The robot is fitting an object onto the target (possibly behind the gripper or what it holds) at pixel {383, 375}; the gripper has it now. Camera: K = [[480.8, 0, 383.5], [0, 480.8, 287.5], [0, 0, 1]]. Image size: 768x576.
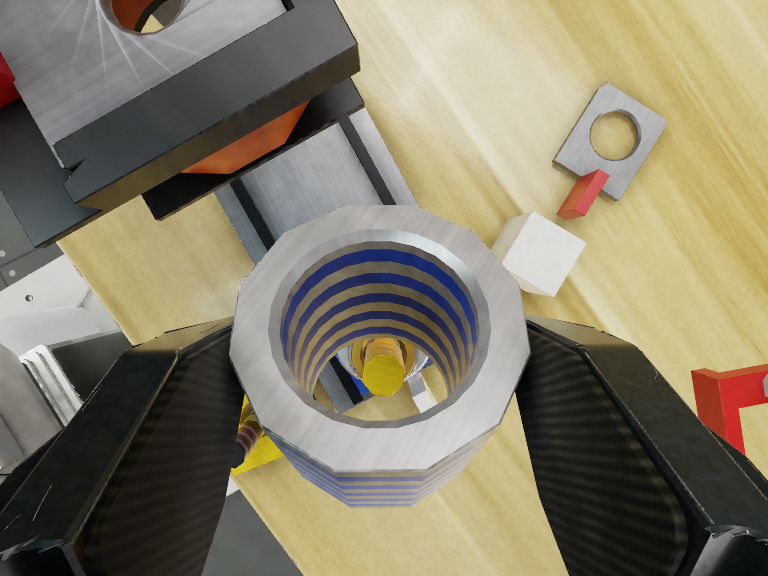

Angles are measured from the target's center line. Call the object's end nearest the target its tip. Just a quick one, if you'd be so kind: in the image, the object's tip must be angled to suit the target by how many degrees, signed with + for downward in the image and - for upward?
-33°

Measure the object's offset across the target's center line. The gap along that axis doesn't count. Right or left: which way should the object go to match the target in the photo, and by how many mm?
Right, 0.8 mm

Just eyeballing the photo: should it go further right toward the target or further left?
It should go further right.

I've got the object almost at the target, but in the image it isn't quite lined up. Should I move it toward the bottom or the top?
top

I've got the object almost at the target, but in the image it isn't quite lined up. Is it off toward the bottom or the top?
bottom
